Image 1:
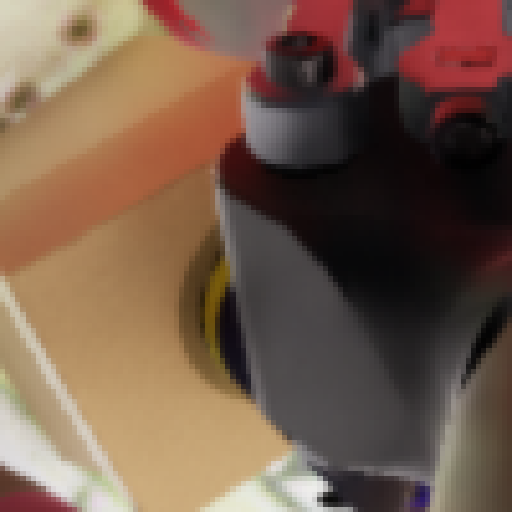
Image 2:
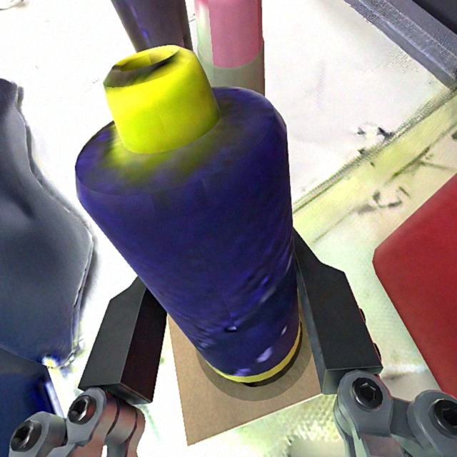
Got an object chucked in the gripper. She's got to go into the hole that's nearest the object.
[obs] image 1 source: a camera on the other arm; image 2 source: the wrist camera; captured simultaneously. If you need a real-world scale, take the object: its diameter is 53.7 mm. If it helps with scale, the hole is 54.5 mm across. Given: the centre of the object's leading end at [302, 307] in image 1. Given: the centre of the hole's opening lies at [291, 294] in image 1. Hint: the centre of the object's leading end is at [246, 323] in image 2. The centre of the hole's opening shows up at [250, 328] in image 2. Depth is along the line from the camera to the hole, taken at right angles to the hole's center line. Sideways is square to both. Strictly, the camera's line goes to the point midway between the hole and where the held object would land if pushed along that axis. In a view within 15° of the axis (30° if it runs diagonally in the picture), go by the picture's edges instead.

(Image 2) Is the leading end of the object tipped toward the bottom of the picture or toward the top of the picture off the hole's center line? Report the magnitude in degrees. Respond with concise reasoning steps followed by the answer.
Leading end at [246, 323]
50 mm back along its center line: [227, 272]
If it were straight, that would be at [214, 291]
The difference has a component of 18.0 px toward the top of the picture
At about 2.51 px/mm, that's 18.0 / 2.51 = 7.2 mm
Its rear end leans asin(7.2 / 50) = 8° that way, so its leading end points toward the bottom of the picture
Answer: Down, 8°
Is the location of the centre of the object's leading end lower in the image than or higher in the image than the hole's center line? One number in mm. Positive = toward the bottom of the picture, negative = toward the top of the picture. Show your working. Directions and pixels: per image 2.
Leading end at [246, 323], hole at [250, 328]
Gap along the axis ≈ 7.0 mm
Pushed straight in, it lands at [249, 326]
Its miss has a component of 1.4 px toward the top of the picture
Scale that way ≈ 1.92 px/mm
Offset = 1.4 / 1.92 = 0.7 mm
Answer: -0.7
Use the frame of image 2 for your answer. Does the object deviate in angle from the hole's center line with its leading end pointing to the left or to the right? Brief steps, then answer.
Leading end at [246, 323]
50 mm back along its center line: [227, 272]
If it were straight, that would be at [214, 291]
The difference has a component of 12.7 px to the right
At about 2.54 px/mm, that's 12.7 / 2.54 = 5.0 mm
Its rear end leans asin(5.0 / 50) = 6° that way, so its leading end points to the left
Answer: Left
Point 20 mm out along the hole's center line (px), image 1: [331, 326]
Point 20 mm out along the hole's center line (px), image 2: [240, 318]
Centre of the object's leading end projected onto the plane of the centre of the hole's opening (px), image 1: [289, 296]
